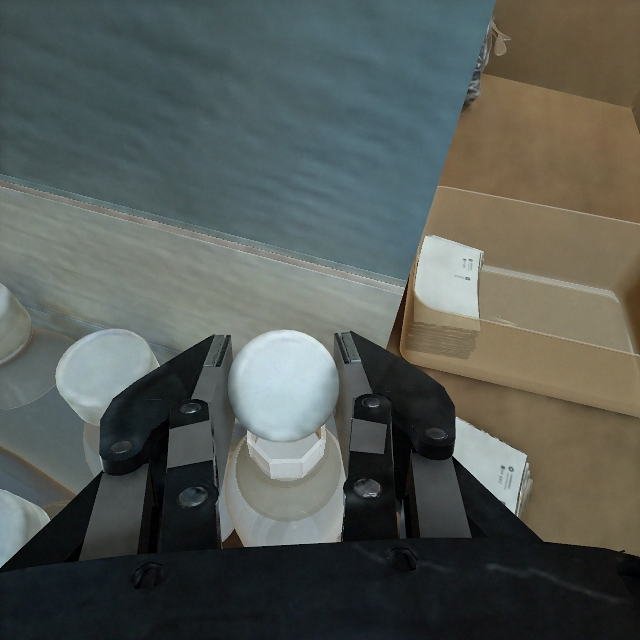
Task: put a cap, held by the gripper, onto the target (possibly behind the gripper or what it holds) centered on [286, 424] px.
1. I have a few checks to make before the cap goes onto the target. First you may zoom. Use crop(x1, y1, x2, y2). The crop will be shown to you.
crop(170, 310, 370, 510)
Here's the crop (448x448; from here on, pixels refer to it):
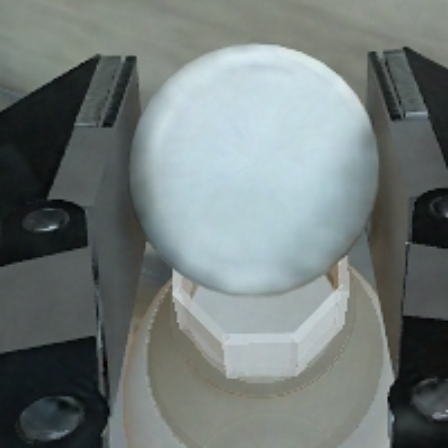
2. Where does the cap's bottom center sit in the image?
[255, 179]
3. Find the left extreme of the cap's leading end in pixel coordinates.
[139, 185]
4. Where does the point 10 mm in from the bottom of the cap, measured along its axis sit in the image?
[255, 170]
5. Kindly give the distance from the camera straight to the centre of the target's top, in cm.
13.9 cm
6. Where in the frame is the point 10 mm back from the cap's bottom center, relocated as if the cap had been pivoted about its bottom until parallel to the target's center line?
[254, 143]
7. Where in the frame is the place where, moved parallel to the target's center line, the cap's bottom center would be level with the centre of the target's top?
[256, 211]
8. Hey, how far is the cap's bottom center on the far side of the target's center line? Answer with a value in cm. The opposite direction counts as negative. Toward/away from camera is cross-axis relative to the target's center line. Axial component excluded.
0.7
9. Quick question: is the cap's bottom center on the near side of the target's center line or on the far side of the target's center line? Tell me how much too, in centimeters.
far side, 0.7 cm
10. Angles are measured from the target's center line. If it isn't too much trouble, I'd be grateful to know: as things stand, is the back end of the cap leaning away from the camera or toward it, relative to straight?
Toward
